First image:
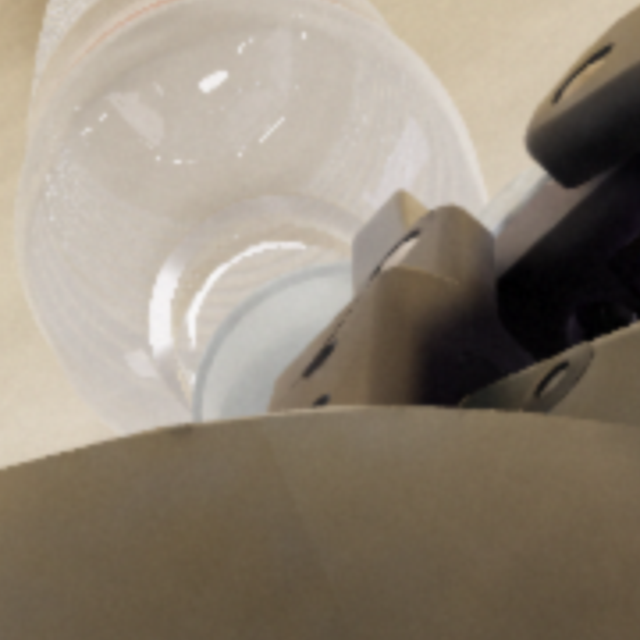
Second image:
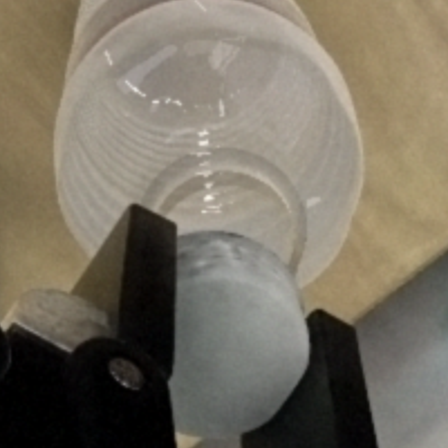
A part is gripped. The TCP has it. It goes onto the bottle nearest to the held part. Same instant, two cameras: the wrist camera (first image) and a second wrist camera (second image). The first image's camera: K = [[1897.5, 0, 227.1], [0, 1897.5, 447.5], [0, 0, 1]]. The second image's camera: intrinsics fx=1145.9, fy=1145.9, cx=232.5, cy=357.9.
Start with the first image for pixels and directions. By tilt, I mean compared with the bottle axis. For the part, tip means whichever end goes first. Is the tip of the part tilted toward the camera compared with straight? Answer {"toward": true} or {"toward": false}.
{"toward": true}

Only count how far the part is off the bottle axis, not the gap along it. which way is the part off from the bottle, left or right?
right

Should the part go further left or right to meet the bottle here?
left

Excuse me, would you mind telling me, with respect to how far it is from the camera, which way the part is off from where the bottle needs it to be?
Too near the camera
